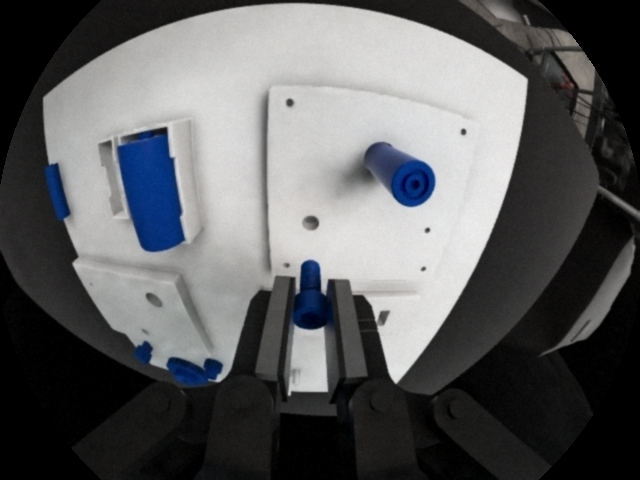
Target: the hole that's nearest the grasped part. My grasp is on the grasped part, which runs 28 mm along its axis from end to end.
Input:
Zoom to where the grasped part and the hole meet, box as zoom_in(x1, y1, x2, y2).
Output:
zoom_in(220, 170, 390, 340)
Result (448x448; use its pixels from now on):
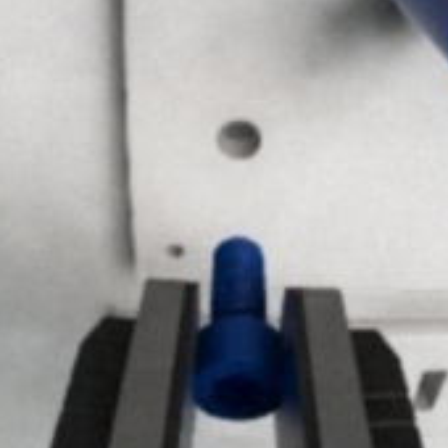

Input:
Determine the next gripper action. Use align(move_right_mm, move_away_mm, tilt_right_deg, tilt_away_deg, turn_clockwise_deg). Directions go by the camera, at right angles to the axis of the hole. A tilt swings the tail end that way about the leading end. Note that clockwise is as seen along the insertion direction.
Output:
align(-0.4, -5.0, 0, 0, 0)
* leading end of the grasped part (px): [238, 257]
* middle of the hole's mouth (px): [238, 140]
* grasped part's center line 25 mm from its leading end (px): [238, 375]
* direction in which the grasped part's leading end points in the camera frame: [-0.03, -0.52, 0.85]
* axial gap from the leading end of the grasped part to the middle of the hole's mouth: 31.5 mm
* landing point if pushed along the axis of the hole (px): [239, 162]
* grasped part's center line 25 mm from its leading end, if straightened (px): [237, 375]
